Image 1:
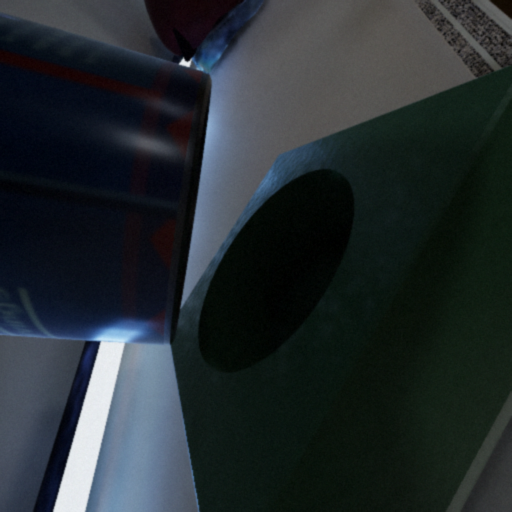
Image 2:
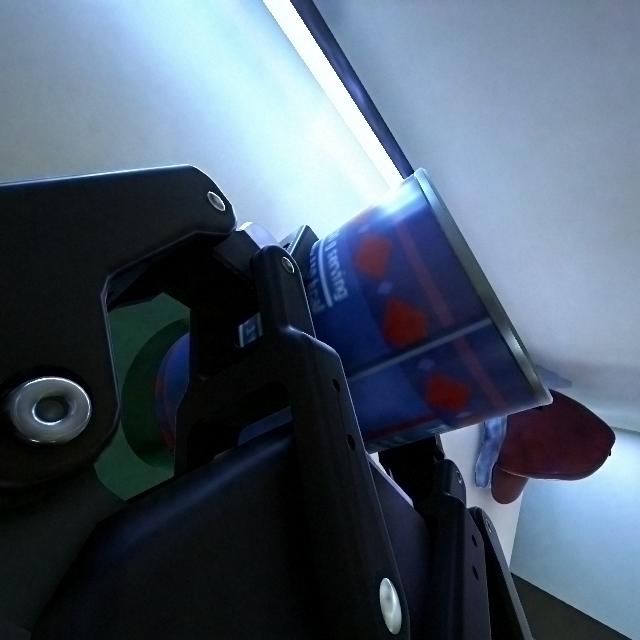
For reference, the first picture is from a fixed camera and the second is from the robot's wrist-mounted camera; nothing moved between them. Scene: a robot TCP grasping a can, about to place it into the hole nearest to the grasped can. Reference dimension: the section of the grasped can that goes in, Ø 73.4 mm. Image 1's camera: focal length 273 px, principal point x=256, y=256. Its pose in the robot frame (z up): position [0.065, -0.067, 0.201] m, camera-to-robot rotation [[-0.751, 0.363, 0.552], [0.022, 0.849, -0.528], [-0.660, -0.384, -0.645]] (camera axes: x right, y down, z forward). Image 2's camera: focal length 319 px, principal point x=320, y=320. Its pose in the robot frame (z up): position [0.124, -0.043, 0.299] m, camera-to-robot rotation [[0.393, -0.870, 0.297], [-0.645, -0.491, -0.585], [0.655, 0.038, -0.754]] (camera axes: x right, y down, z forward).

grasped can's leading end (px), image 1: x=193, y=217
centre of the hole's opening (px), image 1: x=260, y=260
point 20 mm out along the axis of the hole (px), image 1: x=213, y=229
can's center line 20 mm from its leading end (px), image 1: x=121, y=204
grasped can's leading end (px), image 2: x=232, y=401
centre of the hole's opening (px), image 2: x=199, y=391
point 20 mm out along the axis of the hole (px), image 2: x=226, y=396
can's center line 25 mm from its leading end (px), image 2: x=271, y=382
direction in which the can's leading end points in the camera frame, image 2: [-0.78, 0.43, 0.45]
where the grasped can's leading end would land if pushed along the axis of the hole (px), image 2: x=193, y=393
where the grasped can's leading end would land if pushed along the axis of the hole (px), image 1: x=263, y=263

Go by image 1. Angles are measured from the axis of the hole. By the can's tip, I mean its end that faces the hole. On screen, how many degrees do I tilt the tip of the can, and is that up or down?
24°, down

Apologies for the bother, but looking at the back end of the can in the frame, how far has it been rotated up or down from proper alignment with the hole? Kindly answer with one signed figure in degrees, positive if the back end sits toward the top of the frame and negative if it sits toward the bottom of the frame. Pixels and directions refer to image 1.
-24°

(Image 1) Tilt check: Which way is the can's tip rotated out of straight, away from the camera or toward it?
The tip is rotated 9° toward the camera.

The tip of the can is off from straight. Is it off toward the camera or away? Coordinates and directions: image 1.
toward

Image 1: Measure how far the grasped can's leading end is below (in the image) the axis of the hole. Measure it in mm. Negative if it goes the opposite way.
0.4

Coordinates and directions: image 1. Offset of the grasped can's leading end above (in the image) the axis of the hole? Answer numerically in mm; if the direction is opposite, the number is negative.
-0.4

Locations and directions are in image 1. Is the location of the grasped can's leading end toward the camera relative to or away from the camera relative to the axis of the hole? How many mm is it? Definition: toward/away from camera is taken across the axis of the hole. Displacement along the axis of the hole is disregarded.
3.9 mm toward

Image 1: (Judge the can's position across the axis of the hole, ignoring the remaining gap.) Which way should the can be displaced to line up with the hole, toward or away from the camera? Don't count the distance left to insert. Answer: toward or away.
away
